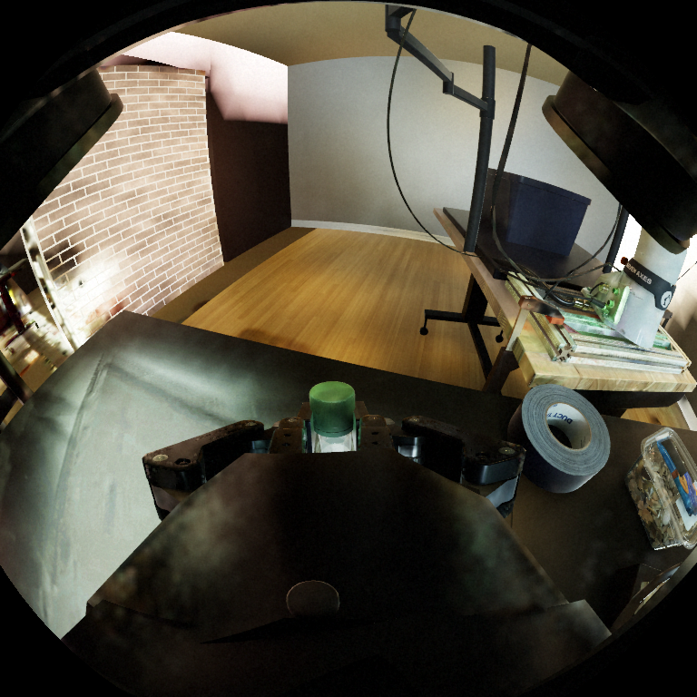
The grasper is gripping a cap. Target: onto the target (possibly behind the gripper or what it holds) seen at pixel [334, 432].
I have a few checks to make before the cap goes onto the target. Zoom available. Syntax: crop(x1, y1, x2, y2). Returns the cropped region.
crop(290, 370, 390, 470)
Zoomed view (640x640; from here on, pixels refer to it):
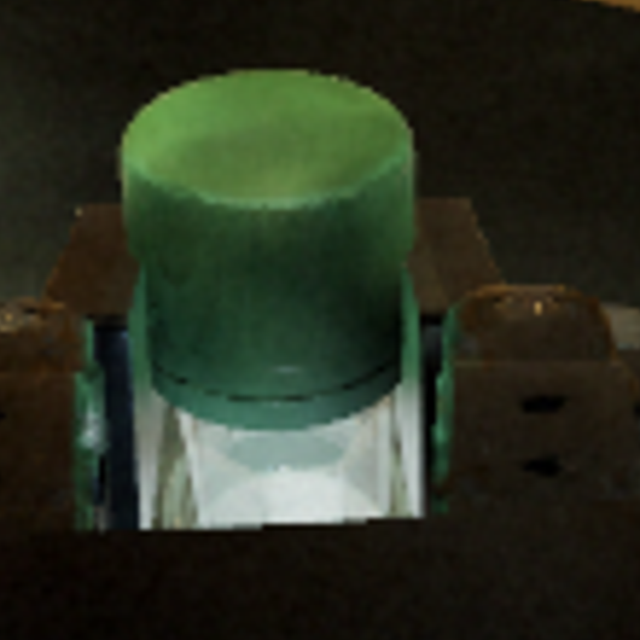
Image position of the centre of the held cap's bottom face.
(276, 349)
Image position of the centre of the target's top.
(280, 396)
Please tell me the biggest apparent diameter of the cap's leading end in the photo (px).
274
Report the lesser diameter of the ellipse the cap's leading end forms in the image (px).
159
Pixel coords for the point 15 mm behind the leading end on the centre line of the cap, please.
(270, 210)
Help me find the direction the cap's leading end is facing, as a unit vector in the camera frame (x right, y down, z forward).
[0.01, 0.94, 0.35]
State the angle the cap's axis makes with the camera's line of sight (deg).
54
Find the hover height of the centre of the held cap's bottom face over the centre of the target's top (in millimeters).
5
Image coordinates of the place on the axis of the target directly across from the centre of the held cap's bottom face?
(278, 363)
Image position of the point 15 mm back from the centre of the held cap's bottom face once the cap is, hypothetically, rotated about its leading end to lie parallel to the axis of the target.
(270, 248)
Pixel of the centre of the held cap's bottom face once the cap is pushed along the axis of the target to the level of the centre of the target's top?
(278, 383)
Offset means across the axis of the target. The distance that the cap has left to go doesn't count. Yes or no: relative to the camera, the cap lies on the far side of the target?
Yes
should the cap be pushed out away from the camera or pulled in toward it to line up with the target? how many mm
pulled in toward the camera, 2 mm
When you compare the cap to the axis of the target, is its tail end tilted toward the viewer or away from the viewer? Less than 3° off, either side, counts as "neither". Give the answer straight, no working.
Away
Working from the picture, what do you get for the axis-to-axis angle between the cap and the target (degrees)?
19
